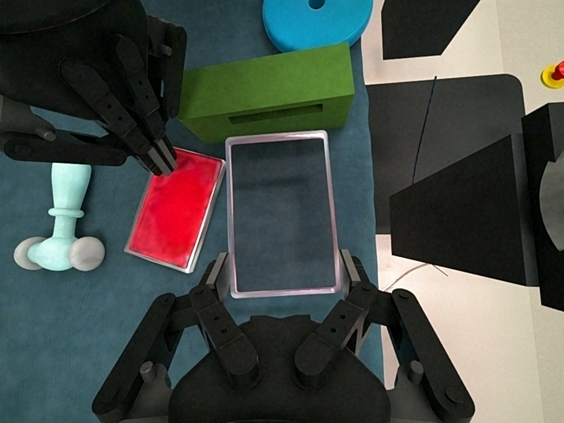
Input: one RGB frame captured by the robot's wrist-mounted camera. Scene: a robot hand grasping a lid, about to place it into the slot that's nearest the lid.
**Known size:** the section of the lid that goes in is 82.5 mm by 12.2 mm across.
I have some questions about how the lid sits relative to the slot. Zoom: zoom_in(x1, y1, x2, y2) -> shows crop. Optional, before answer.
zoom_in(190, 0, 540, 350)
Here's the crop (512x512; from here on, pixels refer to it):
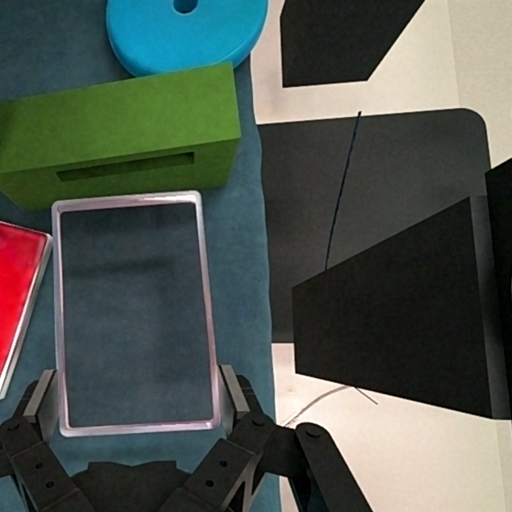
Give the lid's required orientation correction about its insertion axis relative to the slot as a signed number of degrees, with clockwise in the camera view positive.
-4°
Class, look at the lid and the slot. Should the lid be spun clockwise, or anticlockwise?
anticlockwise
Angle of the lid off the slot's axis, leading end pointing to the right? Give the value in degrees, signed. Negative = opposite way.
1
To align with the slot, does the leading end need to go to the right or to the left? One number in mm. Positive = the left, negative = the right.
-1
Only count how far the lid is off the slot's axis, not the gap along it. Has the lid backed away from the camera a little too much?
No
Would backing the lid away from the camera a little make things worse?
No
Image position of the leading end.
[125, 199]
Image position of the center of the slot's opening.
[124, 167]
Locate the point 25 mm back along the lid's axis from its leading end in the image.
[128, 242]
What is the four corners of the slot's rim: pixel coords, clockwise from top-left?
[54, 171], [195, 151], [194, 163], [62, 182]
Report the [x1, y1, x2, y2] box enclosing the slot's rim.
[54, 151, 195, 182]
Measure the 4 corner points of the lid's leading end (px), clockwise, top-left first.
[52, 200], [198, 188], [195, 198], [58, 209]
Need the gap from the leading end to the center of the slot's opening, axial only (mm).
25
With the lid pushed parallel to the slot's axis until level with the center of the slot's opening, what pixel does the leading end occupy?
[122, 158]
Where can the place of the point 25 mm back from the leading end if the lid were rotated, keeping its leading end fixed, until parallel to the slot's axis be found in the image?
[129, 242]
